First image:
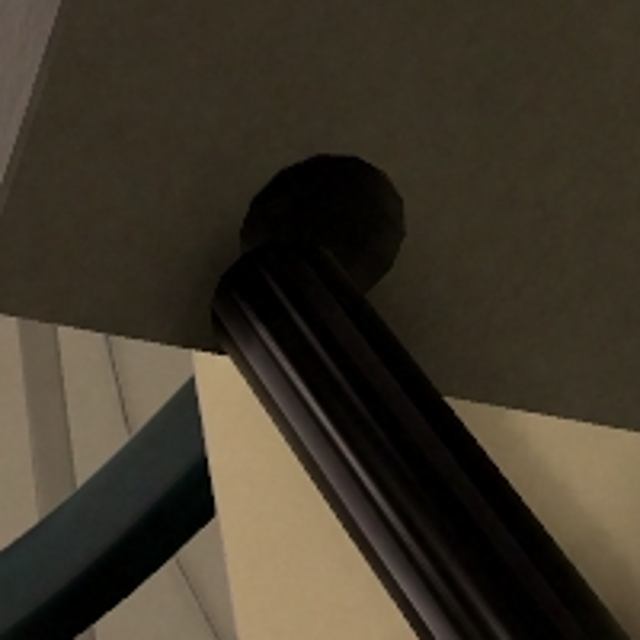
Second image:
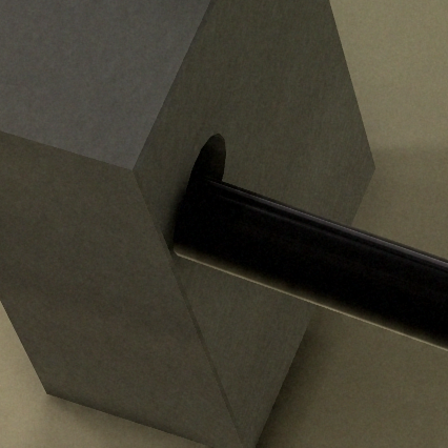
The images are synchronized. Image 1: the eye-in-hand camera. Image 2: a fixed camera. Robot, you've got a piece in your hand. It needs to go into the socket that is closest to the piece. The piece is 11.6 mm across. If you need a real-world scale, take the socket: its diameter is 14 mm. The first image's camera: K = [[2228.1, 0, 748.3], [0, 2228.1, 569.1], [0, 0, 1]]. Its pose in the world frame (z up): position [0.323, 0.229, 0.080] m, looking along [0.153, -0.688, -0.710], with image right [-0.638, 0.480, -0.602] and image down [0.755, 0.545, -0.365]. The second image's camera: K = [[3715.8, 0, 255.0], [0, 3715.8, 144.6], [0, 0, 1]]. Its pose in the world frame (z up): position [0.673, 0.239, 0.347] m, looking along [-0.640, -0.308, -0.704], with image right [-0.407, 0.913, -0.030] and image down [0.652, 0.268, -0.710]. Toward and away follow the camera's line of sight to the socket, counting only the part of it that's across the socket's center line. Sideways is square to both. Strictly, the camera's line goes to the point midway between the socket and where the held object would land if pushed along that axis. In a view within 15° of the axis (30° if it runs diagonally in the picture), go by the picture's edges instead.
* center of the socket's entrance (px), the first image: [323, 234]
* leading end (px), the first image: [279, 302]
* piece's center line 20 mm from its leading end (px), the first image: [376, 436]
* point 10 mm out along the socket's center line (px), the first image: [369, 291]
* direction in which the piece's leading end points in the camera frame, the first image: [-0.50, -0.57, 0.65]
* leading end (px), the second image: [191, 215]
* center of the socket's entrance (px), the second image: [205, 181]
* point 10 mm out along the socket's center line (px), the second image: [271, 201]
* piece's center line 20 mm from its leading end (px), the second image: [324, 262]
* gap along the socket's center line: 0.9 mm
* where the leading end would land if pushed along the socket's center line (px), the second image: [185, 213]
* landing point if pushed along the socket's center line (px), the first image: [275, 297]
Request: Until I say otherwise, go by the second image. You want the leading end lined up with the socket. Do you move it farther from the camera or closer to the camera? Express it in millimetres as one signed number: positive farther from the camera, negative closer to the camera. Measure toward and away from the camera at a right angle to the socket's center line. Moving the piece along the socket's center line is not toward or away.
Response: 4.2
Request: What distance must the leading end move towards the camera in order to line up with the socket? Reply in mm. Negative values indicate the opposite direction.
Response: -4.2
